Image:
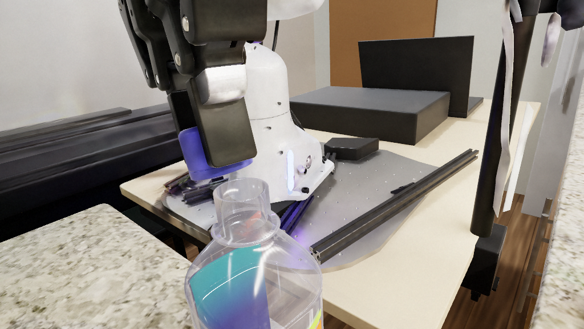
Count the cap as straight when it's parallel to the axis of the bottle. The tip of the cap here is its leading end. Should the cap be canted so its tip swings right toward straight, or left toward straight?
Left
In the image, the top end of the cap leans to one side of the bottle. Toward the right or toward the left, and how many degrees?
Toward the left, 8°
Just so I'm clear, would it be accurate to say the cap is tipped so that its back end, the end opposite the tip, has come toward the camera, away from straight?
No
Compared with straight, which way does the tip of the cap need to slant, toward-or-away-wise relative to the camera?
Away from the camera
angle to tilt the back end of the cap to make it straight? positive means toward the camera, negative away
+13°
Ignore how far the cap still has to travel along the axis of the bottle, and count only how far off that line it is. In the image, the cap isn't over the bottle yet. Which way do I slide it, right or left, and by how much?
Right, 7.0 mm
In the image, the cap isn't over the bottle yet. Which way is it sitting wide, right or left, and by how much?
Left, 7.0 mm
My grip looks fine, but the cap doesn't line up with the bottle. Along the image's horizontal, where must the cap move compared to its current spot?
To the right of it.
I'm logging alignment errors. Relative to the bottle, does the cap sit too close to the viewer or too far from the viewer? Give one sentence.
It sits too far from the viewer.
